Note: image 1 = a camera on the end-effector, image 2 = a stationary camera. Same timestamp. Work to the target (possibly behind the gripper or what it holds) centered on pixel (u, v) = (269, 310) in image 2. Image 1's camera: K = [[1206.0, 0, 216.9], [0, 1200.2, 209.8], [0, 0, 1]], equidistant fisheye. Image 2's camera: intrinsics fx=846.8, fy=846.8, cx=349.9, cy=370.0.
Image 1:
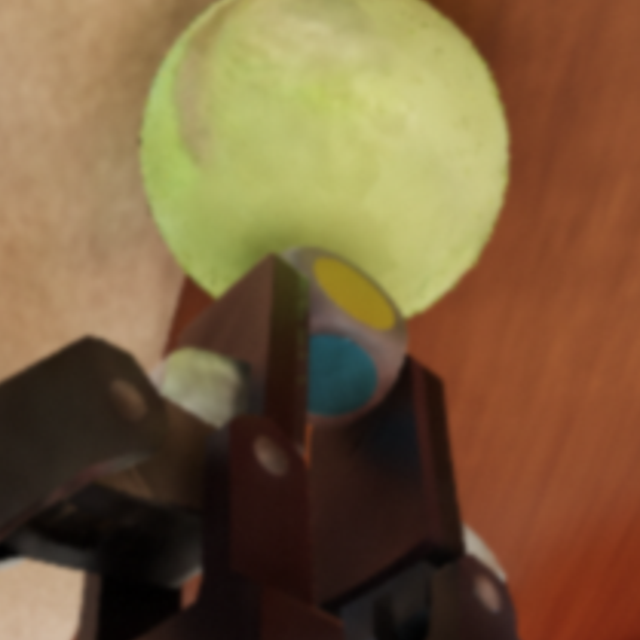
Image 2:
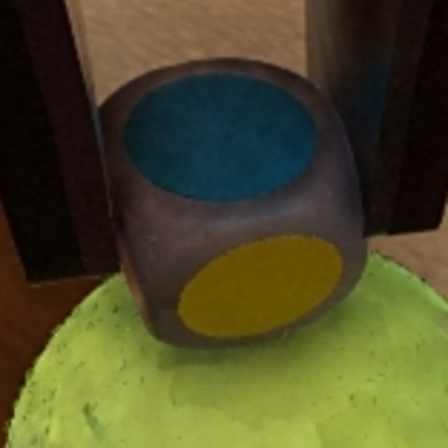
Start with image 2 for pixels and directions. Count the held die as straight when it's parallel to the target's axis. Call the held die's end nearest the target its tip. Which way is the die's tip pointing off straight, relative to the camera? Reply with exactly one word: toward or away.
away
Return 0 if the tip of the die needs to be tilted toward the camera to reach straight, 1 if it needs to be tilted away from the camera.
0
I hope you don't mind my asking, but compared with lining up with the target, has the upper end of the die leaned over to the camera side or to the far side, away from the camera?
Camera side
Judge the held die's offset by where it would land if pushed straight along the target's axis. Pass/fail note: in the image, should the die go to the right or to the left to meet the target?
To the right
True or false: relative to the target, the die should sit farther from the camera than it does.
False
